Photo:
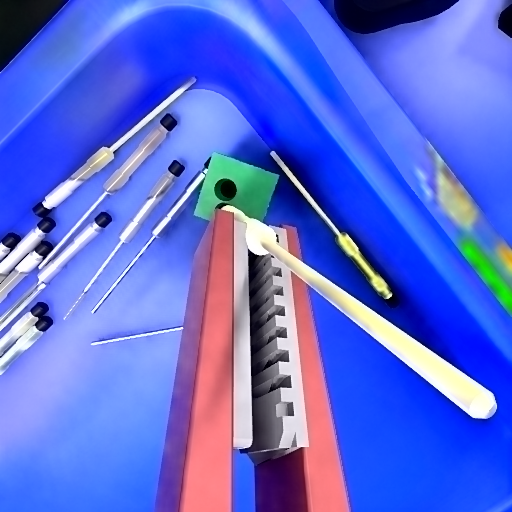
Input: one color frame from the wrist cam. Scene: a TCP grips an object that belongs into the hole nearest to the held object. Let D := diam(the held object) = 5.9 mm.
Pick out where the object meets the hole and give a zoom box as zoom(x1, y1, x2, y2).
zoom(160, 140, 280, 260)
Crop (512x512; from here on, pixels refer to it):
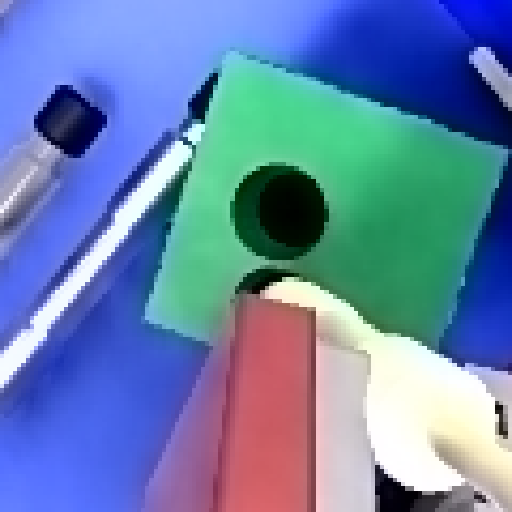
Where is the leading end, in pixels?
[269, 305]
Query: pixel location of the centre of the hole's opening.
[279, 212]
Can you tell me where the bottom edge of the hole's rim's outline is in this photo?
[280, 261]
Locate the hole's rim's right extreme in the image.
[327, 212]
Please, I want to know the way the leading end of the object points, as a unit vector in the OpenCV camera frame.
[-0.28, -0.26, 0.92]
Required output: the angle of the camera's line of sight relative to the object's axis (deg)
13°
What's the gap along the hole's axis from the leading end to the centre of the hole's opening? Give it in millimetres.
Can't tell exactly when looking along the axis: probably 0 to 11 mm. A side view would settle it.
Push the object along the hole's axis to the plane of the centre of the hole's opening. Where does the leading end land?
[270, 304]
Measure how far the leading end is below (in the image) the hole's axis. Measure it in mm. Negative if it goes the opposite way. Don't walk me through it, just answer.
6.7
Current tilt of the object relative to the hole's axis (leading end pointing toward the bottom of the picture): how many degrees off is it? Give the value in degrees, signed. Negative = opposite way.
-4
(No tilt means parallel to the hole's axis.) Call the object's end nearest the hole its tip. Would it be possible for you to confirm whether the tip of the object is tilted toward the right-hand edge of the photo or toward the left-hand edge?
It is tilted toward the left-hand edge.
